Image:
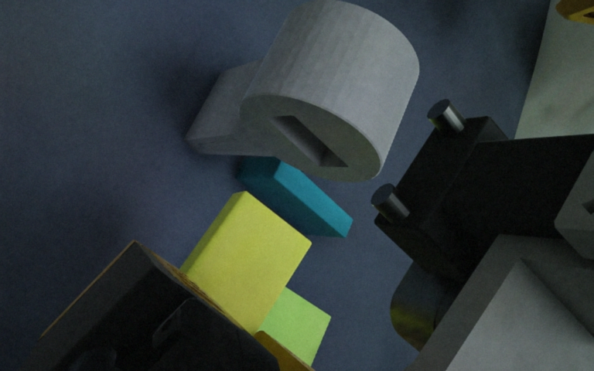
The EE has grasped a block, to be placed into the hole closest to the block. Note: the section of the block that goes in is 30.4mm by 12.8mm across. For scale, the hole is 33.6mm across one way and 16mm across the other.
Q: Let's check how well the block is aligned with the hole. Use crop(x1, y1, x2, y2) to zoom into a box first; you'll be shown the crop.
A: crop(170, 30, 460, 320)
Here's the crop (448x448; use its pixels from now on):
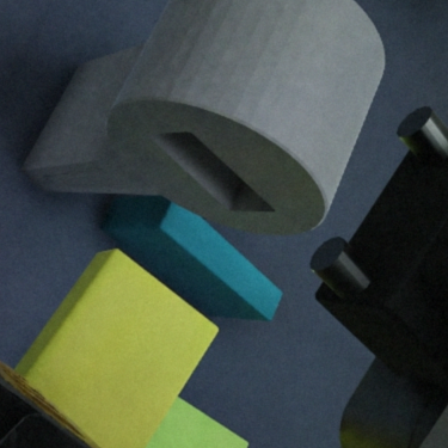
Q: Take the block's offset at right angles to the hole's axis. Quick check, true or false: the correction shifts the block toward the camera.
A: False
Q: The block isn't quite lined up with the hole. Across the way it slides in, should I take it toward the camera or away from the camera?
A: away
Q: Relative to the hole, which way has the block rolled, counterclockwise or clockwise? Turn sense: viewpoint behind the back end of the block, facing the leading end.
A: Counterclockwise
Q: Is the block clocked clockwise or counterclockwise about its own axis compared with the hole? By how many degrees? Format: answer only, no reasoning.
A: Counterclockwise, 20 degrees
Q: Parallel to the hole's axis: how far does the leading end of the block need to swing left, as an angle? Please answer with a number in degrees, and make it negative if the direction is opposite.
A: 9
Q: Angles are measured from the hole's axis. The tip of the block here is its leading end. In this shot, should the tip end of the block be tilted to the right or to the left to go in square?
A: It should be tilted to the left.
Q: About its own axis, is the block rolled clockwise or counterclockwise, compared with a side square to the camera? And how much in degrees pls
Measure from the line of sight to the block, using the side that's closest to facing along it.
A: Clockwise, 16 degrees
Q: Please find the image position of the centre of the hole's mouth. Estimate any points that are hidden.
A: [213, 173]
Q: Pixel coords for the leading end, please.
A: [159, 288]
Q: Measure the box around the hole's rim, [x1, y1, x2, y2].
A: [148, 132, 272, 211]
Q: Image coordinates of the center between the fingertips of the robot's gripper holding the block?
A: [64, 441]
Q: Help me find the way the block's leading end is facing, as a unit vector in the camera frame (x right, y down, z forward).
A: [0.52, -0.78, 0.34]
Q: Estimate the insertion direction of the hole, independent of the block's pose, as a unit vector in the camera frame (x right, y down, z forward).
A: [0.39, -0.85, 0.35]
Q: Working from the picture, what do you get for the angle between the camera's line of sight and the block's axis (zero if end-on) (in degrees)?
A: 75 degrees
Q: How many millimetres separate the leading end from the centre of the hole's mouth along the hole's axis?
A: 32.3 mm
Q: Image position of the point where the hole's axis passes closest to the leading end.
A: [158, 291]
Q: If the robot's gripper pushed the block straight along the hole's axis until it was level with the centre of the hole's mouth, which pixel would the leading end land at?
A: [214, 170]
